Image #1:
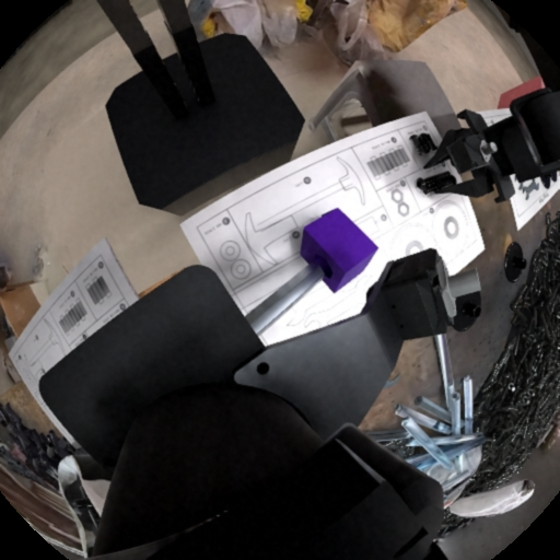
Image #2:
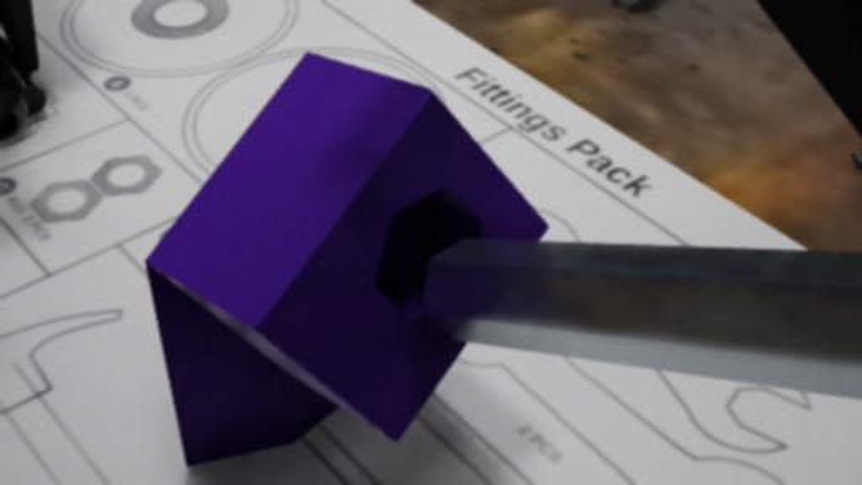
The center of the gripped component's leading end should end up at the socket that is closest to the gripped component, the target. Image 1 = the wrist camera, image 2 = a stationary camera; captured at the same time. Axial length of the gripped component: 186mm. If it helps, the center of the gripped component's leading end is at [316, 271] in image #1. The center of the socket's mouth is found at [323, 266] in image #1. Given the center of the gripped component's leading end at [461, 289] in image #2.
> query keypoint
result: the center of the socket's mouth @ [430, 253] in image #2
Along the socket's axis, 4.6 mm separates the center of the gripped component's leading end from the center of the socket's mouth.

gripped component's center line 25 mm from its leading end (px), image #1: [297, 287]
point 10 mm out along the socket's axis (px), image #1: [314, 272]
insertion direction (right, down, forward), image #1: [0.81, -0.53, 0.25]
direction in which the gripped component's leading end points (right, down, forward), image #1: [0.69, -0.54, 0.49]
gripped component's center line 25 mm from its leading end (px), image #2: [552, 297]
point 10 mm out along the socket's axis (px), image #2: [466, 270]
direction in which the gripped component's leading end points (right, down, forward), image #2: [-0.57, -0.02, 0.82]
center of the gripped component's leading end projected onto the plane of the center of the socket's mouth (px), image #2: [445, 281]
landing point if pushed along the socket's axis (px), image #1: [320, 268]
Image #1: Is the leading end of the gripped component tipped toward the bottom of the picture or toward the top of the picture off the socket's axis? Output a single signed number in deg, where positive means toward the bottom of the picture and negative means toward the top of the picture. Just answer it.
-5
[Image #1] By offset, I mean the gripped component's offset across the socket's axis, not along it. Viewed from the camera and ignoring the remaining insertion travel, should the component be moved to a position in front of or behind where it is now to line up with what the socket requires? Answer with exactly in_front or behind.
in_front
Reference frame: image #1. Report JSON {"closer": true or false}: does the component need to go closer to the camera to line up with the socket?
{"closer": true}
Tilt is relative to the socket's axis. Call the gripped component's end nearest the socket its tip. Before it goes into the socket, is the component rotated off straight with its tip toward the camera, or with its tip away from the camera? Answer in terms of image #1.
It's rotated with its tip away from the camera.
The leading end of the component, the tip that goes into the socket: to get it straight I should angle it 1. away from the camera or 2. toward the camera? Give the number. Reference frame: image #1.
2
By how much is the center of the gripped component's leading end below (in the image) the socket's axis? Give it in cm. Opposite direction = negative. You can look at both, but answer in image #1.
0.02
